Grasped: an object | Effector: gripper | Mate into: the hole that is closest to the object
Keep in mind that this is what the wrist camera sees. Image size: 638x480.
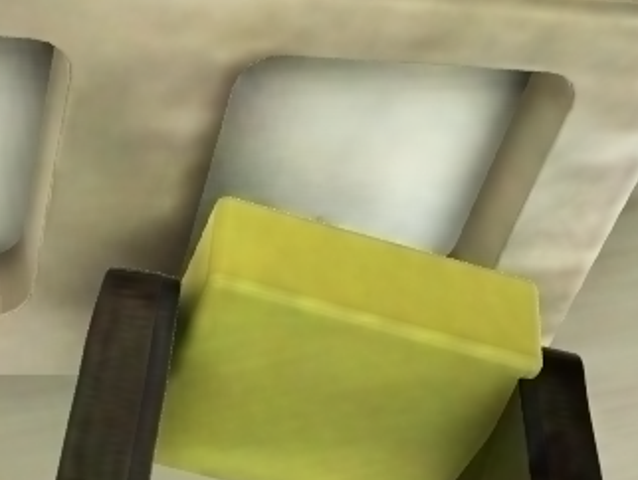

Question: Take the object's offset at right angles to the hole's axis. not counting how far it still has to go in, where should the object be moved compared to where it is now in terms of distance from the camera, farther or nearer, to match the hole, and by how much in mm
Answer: nearer, 2.6 mm
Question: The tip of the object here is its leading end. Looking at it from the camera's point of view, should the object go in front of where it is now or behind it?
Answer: front
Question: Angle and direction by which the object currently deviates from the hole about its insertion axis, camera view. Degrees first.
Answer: 4° clockwise
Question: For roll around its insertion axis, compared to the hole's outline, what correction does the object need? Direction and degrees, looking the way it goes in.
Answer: Counterclockwise 4°
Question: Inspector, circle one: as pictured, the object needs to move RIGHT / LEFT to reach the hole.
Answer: Right
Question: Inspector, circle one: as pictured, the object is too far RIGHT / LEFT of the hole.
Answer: Left
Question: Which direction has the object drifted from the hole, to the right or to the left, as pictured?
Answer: It has drifted to the left.
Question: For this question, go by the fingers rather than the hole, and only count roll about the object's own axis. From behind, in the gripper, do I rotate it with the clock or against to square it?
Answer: against
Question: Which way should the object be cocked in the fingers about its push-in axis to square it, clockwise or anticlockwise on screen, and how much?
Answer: anticlockwise, 8°
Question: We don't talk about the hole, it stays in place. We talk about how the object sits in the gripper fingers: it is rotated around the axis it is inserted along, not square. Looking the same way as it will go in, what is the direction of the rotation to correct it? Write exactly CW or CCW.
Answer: CCW
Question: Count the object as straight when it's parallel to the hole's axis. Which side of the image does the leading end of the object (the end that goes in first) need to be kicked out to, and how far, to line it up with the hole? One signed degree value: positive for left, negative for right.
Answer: 15°
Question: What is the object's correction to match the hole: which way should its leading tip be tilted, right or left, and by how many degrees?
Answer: Left, 15 degrees
